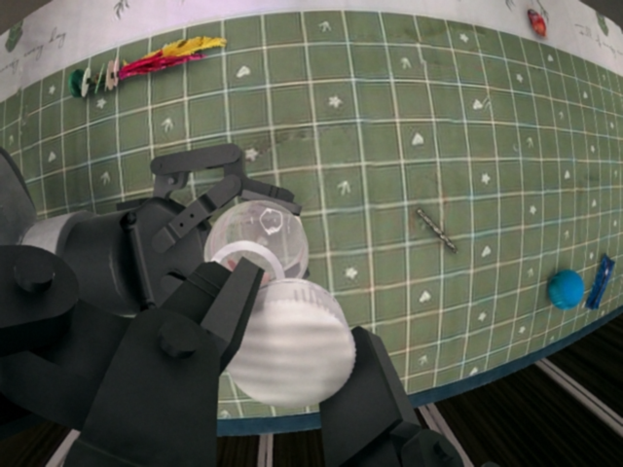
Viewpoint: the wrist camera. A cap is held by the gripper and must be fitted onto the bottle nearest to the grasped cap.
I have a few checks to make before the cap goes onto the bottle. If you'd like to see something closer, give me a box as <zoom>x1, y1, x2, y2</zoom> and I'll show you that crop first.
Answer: <zoom>200, 170, 480, 450</zoom>
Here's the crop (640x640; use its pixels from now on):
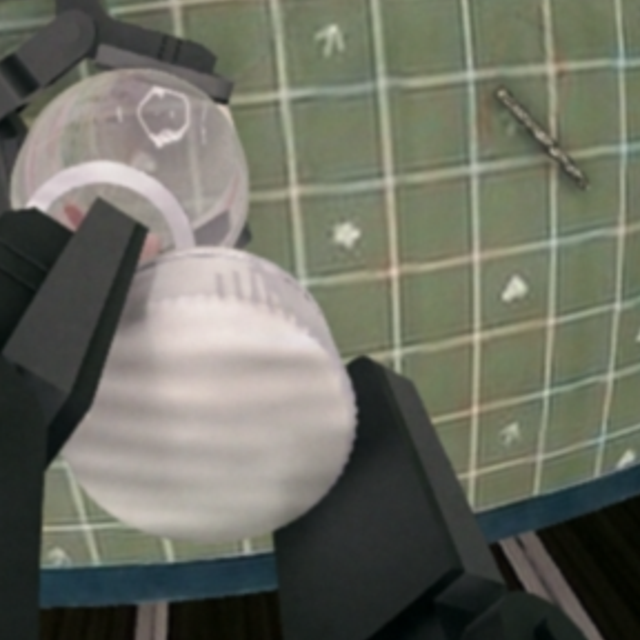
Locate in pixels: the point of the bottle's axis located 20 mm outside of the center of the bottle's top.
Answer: [88, 292]
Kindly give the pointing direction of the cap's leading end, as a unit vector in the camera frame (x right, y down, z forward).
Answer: [-0.08, -0.16, 0.98]
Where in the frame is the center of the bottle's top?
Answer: [104, 251]
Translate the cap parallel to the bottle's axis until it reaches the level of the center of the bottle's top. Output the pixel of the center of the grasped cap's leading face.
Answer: [201, 254]
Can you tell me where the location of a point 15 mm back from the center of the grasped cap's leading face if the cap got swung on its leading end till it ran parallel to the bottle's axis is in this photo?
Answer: [207, 433]
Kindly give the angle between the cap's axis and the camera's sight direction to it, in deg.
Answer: 28°
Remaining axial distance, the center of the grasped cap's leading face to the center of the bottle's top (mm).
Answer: 43.6 mm
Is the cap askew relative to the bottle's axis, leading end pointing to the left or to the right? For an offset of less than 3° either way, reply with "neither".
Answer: neither
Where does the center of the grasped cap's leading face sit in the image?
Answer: [205, 366]
